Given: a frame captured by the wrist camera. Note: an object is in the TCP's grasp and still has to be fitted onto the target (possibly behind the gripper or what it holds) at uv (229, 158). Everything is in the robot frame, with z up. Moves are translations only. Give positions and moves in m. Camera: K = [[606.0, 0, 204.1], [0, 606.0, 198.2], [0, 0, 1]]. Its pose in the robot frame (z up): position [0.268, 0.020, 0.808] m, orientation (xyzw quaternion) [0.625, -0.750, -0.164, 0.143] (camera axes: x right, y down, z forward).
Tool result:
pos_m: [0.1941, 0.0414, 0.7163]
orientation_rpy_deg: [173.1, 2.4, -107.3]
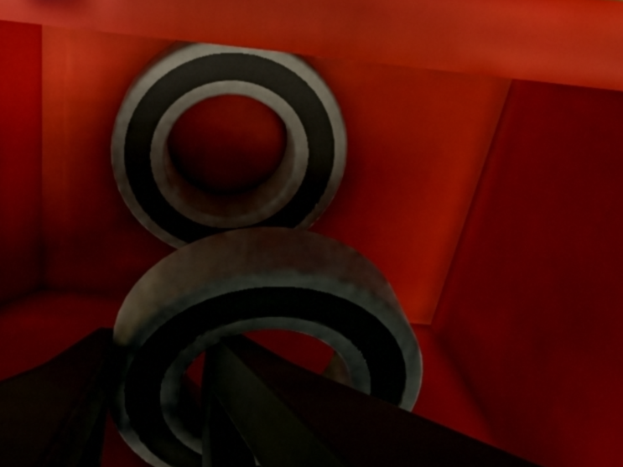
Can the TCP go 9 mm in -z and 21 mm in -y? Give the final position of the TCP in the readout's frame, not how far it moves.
[0.1941, 0.0204, 0.7073]
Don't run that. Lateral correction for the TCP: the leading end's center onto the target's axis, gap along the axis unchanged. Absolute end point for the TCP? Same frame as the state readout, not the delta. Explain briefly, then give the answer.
Now at [0.1941, 0.0414, 0.7163]
Move by [0.0239, -0.0003, 0.0000]
x: 0.1941 + 0.0239 = 0.2180
y: 0.0414 - 0.0003 = 0.0411
z: 0.7163 + 0.0000 = 0.7163
Answer: [0.2180, 0.0411, 0.7163]
